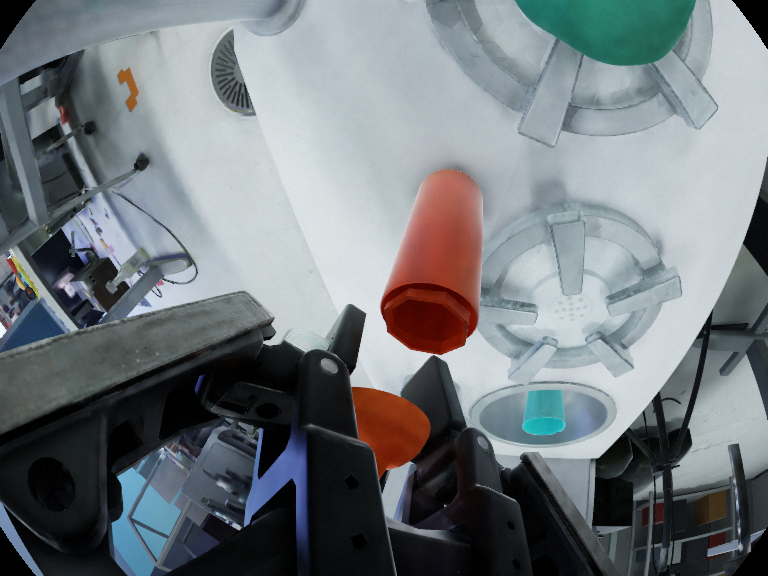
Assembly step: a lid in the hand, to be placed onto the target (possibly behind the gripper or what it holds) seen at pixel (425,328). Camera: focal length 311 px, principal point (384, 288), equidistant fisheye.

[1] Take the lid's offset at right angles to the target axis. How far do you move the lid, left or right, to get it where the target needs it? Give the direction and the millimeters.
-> 6.6 mm right
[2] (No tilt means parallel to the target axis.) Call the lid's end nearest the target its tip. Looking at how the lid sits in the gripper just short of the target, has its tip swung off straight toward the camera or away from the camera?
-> Its tip has swung 12° away from the camera.
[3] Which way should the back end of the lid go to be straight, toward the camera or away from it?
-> Away from the camera, by 12°.
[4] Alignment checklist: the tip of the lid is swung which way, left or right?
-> left
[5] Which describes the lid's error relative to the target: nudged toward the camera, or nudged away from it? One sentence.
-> It's nudged away from the camera.
